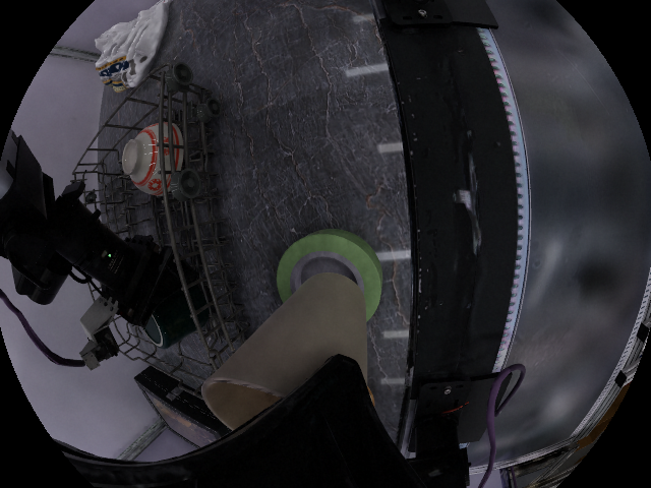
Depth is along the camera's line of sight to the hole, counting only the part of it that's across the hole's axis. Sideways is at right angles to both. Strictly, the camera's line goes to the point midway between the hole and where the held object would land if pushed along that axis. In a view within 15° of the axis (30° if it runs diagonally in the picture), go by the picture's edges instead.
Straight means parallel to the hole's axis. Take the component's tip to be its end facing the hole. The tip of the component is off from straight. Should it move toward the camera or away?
away

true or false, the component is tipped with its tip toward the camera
true

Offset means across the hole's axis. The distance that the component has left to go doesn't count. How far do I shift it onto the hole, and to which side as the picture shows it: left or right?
12 mm to the left

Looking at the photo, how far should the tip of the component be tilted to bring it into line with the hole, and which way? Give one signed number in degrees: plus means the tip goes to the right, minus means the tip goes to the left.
5°

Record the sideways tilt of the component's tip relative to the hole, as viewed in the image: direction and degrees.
Left, 5°
